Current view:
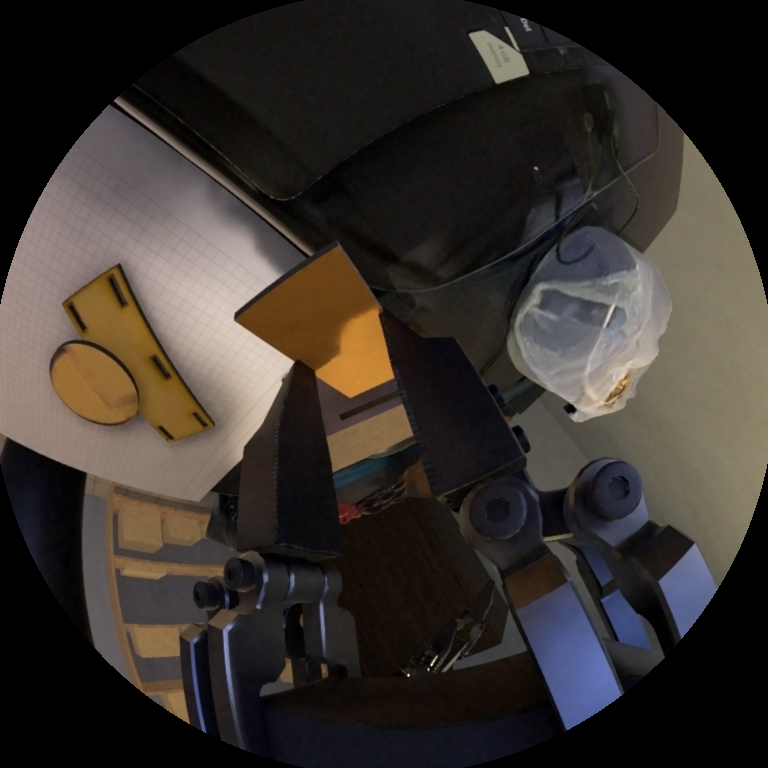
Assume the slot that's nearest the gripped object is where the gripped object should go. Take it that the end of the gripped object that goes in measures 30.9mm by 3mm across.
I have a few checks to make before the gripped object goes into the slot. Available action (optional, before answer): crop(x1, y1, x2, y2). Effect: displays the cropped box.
crop(230, 200, 510, 480)
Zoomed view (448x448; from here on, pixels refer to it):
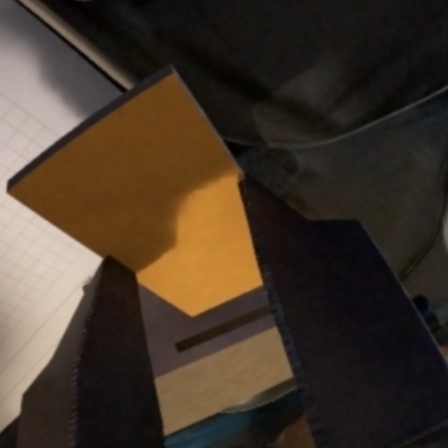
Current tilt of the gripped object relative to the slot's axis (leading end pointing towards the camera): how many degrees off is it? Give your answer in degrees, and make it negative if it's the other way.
-15
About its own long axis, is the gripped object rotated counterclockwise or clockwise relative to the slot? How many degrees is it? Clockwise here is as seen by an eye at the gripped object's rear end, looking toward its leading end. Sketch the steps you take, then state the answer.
Across its leading end, its midline runs from (193, 313) to (298, 262)
Matched to the slot, that would run from (197, 324) to (292, 252)
So it's rolled about 13° clockwise
Final answer: Clockwise, 13 deg
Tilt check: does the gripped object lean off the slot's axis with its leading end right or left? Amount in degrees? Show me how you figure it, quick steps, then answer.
Leading end at (244, 288)
50 mm back along its center line: (126, 170)
If it were straight, that would be at (238, 101)
The difference has a component of 112.8 px left
At about 5.9 px/mm, that's 112.8 / 5.9 = 19.1 mm
Its rear end leans asin(19.1 / 50) = 22° that way, so its leading end points right
Final answer: Right, 22 deg
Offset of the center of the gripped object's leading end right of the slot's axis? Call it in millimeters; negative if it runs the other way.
5.5
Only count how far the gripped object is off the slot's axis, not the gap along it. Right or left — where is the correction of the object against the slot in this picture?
Left
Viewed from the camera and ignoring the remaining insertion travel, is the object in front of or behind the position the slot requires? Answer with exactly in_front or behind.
in_front
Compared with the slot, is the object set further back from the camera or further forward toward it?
Further forward
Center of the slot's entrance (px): (226, 327)
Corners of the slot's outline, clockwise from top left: (173, 343), (270, 303), (276, 311), (178, 353)
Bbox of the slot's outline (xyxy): [173, 303, 276, 353]
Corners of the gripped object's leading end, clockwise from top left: (192, 308), (296, 257), (300, 267), (194, 318)
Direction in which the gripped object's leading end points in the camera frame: [0.38, 0.37, 0.85]
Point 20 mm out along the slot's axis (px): (222, 280)
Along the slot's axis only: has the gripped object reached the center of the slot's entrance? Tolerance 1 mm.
No
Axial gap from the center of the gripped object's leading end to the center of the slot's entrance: 18.5 mm
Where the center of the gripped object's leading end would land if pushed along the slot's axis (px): (246, 331)
